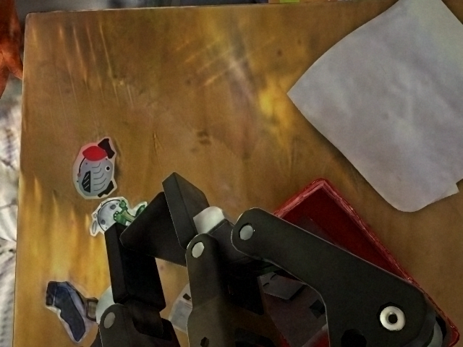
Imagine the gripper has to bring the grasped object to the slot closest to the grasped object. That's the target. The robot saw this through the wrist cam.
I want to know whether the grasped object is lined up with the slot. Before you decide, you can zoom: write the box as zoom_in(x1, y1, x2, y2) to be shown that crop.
zoom_in(260, 240, 360, 340)
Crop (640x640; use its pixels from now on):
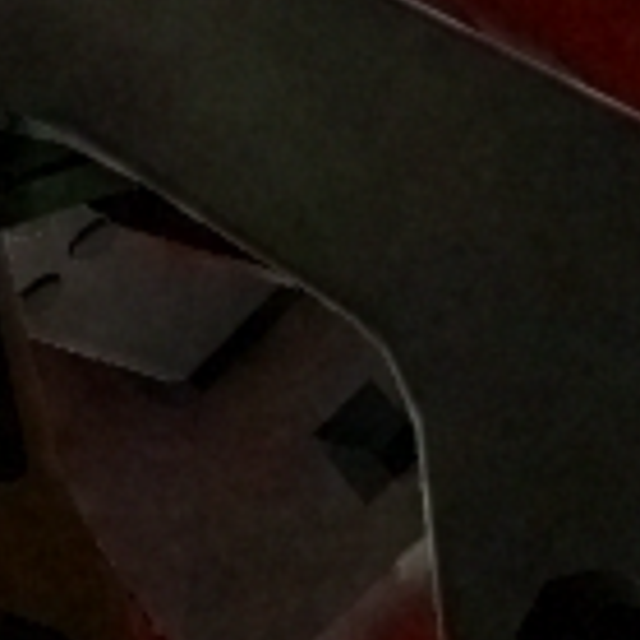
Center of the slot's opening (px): (235, 279)
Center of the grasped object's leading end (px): (245, 281)
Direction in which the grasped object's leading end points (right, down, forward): [0.51, 0.38, 0.77]
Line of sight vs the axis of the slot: 21 degrees
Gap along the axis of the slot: 4.2 mm
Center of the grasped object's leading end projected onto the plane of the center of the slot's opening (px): (257, 286)
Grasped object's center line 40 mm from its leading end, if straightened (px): (106, 225)
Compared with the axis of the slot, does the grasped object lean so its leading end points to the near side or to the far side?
Near side
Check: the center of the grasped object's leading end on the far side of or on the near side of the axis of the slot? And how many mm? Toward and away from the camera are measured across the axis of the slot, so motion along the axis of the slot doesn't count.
Near side, 2.8 mm
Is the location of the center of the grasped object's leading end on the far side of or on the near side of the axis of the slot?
Near side
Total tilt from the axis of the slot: 3 degrees
